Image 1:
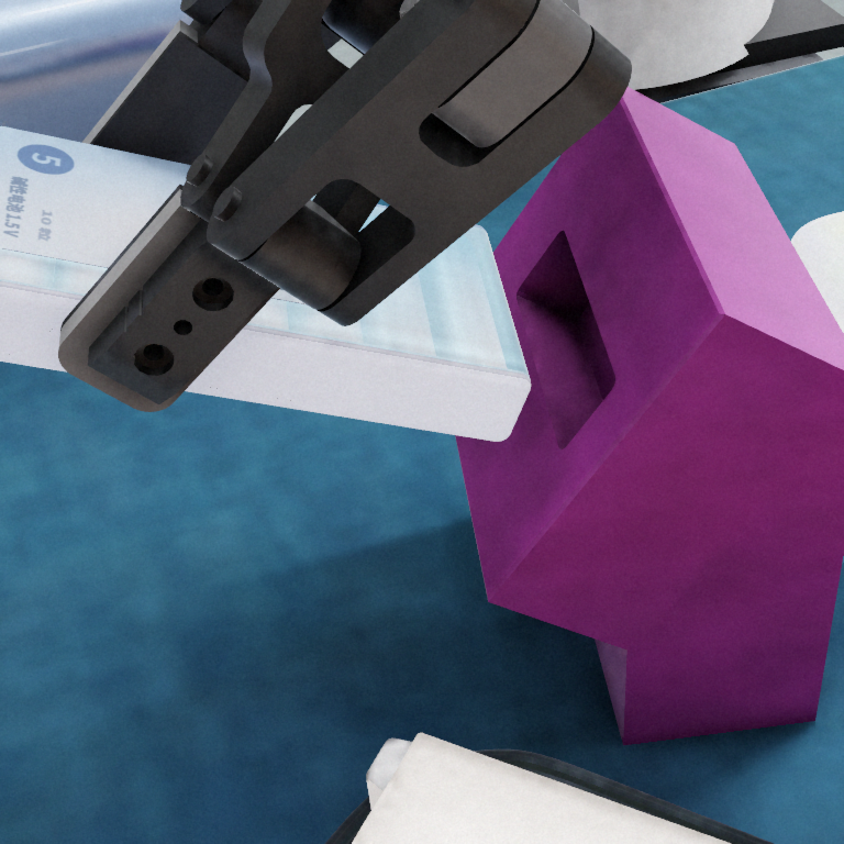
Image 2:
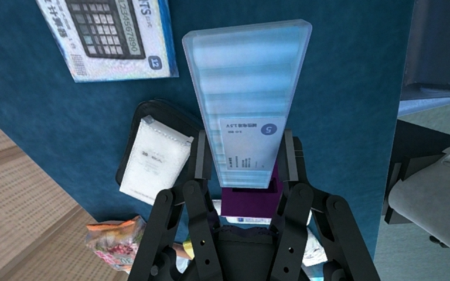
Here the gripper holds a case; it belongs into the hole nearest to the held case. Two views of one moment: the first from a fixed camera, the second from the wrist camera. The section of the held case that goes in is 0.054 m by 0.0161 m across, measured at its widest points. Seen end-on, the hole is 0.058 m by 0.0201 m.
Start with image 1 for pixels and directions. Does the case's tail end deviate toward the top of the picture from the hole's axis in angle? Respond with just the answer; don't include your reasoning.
No

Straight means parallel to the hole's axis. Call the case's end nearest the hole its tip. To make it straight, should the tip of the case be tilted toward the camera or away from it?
The tip should be tilted 5° away from the camera.

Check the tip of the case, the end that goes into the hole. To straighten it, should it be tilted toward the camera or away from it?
Away from it

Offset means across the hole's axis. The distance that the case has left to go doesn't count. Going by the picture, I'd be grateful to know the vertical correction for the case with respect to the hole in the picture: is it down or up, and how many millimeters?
Up, 4.5 mm

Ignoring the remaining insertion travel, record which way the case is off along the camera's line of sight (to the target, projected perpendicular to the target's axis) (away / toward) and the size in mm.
Toward, 13.3 mm

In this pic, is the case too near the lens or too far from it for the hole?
Too near
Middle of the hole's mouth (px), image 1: (561, 334)
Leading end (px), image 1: (498, 330)
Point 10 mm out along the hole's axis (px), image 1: (523, 316)
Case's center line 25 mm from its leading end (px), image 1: (379, 306)
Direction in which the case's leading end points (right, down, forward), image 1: [0.94, 0.16, 0.29]
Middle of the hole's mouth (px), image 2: (254, 184)
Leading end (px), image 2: (243, 182)
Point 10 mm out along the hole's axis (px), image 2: (254, 182)
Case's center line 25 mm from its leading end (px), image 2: (243, 171)
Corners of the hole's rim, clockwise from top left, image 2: (231, 176), (275, 177), (278, 193), (231, 191)
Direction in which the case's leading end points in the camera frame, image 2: [0.10, 0.68, 0.73]
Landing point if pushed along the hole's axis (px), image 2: (243, 185)
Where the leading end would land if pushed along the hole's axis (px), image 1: (579, 365)

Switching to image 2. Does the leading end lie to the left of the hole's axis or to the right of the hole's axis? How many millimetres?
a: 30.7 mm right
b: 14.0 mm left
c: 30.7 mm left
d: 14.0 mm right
b

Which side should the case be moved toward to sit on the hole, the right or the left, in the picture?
right
